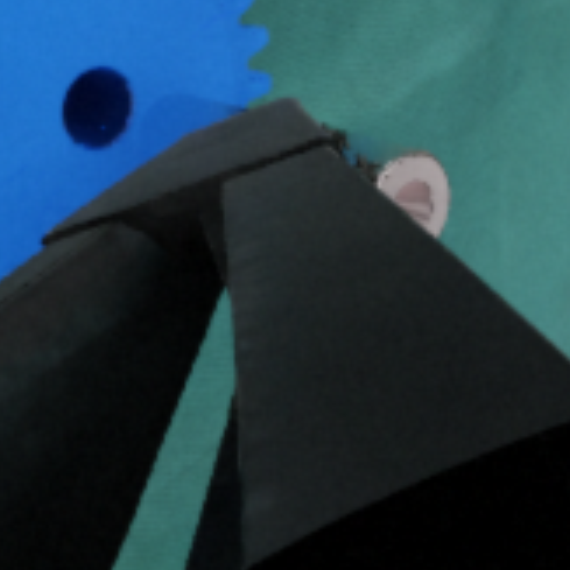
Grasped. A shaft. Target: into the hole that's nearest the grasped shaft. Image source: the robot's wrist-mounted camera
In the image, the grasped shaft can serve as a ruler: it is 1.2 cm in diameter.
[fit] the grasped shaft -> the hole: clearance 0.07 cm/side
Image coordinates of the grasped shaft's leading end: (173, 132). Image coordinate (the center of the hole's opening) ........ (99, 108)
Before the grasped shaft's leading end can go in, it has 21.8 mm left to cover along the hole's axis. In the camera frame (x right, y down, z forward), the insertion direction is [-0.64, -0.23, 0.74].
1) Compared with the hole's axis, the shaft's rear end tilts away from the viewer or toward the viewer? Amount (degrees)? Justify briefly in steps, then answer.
Leading end at (173, 132)
50 mm back along its center line: (412, 209)
If it were straight, that would be at (451, 225)
The difference has a component of 37.5 px toward the viewer
At about 5.1 px/mm, that's 37.5 / 5.1 = 7.4 mm
Its rear end leans asin(7.4 / 50) = 9° that way, so its leading end points away from the viewer
Answer: 9° toward
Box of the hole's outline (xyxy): [64, 70, 132, 147]
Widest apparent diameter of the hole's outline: 79 px
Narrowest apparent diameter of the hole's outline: 65 px
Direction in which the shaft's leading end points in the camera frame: [-0.53, -0.19, 0.83]
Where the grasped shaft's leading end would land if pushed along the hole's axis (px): (99, 107)
